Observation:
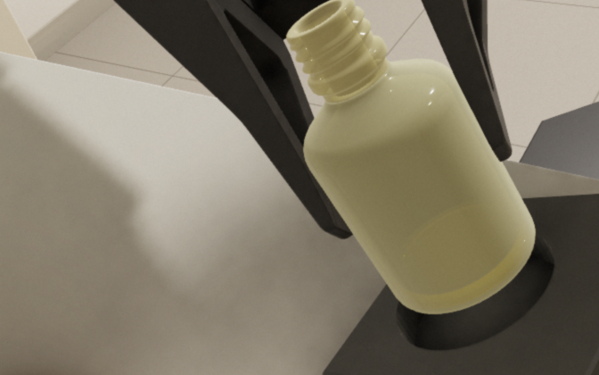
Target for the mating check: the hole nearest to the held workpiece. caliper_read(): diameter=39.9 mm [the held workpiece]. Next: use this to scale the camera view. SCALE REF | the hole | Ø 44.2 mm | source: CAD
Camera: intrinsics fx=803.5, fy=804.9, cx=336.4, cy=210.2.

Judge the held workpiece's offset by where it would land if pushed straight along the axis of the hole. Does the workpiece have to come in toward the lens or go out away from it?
in

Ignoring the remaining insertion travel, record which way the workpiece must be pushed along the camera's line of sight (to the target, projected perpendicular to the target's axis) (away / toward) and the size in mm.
Toward, 2.6 mm

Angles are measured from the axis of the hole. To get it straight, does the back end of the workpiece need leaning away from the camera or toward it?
Away from the camera

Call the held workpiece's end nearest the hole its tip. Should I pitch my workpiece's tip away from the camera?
No.

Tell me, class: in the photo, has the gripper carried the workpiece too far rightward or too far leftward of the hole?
It has carried it too far rightward.
